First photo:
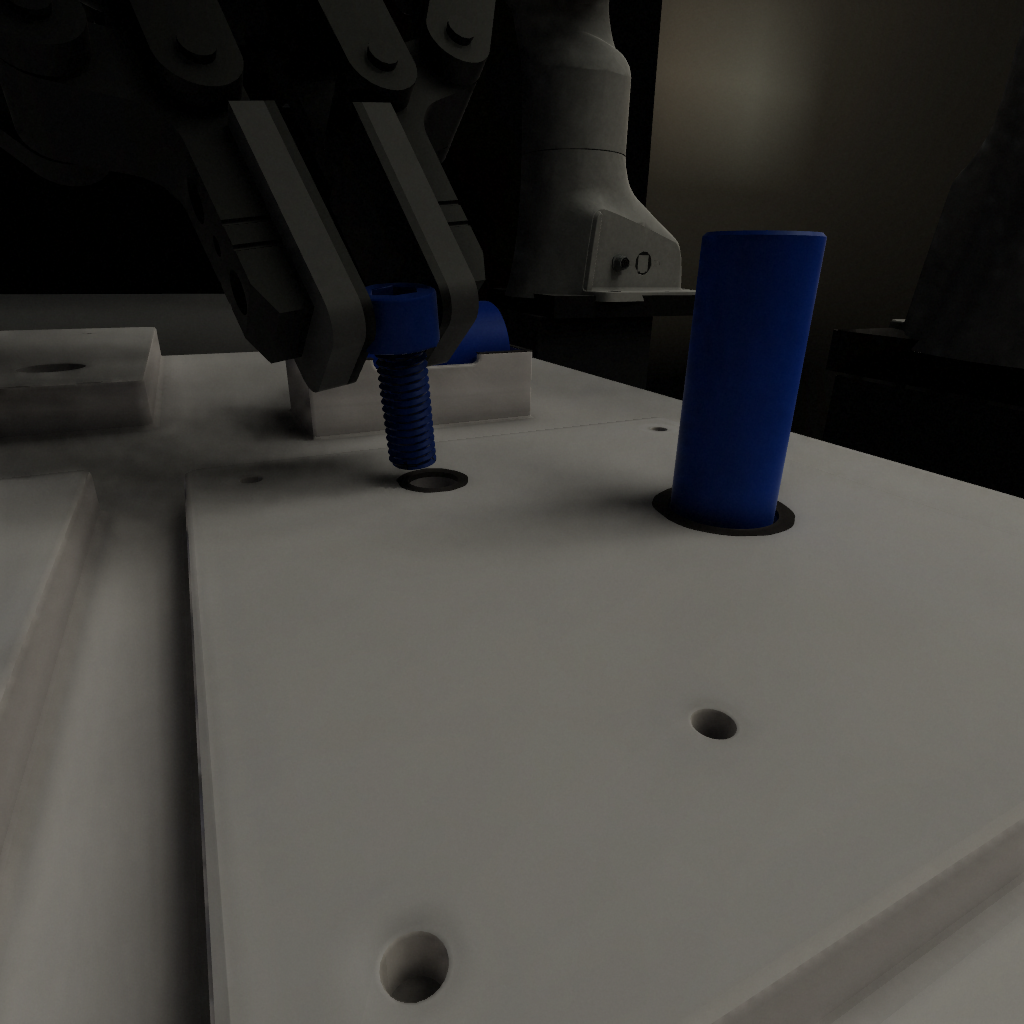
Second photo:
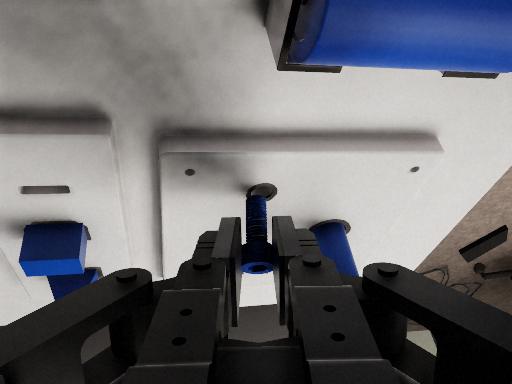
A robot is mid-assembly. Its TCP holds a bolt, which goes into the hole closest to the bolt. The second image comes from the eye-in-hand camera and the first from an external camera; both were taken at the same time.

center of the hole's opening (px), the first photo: [433, 479]
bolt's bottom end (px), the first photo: [413, 459]
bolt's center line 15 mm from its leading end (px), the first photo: [403, 376]
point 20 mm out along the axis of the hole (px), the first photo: [429, 365]
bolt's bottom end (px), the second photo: [255, 199]
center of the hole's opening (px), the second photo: [261, 193]
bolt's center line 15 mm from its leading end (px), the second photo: [256, 234]
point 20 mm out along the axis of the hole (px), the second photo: [270, 236]
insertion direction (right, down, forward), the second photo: [-0.15, -0.79, 0.59]
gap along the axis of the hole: 3.8 mm
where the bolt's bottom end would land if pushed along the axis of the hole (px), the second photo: [254, 191]
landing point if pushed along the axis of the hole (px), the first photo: [413, 480]
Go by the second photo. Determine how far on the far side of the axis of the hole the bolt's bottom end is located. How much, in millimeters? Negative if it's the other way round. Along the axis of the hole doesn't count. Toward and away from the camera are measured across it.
-1.9
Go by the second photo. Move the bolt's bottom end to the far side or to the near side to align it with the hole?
far side
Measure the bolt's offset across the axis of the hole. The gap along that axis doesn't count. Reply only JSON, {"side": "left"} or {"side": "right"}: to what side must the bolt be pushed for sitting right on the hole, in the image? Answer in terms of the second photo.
{"side": "right"}
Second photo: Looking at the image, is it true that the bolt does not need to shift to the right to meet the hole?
No
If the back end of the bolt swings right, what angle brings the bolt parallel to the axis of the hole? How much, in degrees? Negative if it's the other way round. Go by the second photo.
+8
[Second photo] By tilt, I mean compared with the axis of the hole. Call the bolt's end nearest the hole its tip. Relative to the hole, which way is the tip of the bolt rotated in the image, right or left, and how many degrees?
Right, 8 degrees
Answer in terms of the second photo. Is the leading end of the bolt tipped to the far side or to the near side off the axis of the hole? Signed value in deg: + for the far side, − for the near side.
-5
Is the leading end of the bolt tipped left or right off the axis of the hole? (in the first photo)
right
